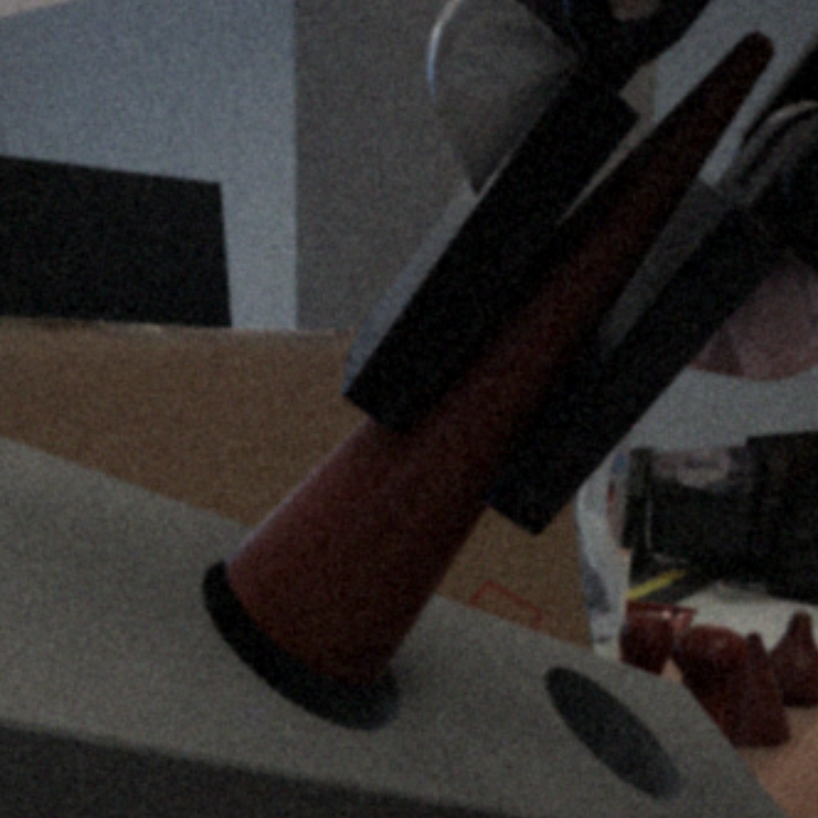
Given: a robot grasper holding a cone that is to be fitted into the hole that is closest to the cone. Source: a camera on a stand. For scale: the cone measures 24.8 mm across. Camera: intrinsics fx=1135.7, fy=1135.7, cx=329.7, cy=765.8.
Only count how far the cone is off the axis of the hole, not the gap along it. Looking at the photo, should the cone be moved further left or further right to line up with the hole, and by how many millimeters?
Further right, 1.9 mm

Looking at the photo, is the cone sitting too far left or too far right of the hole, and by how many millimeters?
Too far left, 1.9 mm

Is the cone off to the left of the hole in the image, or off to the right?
It's off to the left.

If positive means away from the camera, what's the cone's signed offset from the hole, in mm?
+5.0 mm

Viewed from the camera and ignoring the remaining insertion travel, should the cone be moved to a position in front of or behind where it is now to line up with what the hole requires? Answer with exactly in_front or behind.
in_front
